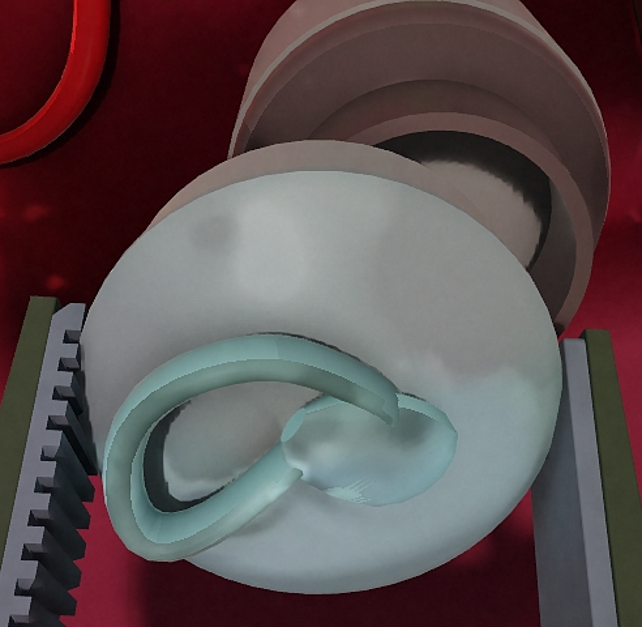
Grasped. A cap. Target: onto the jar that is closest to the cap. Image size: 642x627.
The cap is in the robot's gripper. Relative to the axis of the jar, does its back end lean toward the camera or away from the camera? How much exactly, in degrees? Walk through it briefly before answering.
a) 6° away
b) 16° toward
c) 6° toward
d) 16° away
If it were straight, the cap would be seen about 32° from end-on
It's seen about 26° from end-on
Its back end leans 32 - 26 = 6° toward the camera, so its leading end points away from the camera
=> c
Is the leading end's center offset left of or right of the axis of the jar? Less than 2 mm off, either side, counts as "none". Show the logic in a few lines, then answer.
Leading end at (321, 335), jar at (433, 268)
Gap along the axis ≈ 19.2 mm
Pushed straight on, it lands at (322, 278)
Its miss has a component of 111.1 px left
Scale that way ≈ 5.61 px/mm
Offset = 111.1 / 5.61 = 19.8 mm
=> left
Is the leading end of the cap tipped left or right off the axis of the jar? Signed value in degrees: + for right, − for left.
-1
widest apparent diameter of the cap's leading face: 400 px
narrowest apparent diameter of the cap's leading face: 358 px
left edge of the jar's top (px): (273, 283)
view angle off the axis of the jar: 28°
